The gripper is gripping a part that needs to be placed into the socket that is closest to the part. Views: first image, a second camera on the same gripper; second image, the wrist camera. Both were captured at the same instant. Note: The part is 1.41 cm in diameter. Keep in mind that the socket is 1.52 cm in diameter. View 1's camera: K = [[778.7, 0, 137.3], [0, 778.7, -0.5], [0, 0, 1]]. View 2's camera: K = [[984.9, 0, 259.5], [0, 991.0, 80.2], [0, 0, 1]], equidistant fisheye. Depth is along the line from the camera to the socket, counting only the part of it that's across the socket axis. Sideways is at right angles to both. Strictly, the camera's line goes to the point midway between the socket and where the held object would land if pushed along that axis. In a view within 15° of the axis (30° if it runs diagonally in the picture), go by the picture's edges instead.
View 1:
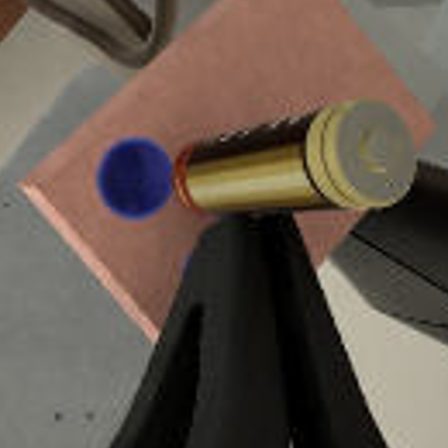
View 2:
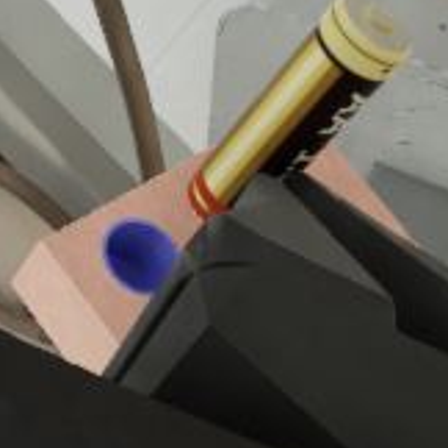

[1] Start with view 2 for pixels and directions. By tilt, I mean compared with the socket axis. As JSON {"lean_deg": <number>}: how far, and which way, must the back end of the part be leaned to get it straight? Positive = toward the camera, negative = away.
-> {"lean_deg": 7}

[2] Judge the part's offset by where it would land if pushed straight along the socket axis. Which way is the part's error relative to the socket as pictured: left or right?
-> Right

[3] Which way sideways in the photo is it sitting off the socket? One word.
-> right

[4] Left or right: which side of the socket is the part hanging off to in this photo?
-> right

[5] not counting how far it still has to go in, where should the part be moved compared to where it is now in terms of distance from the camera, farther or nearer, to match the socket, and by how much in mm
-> nearer, 3.9 mm

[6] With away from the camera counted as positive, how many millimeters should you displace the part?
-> -3.9 mm
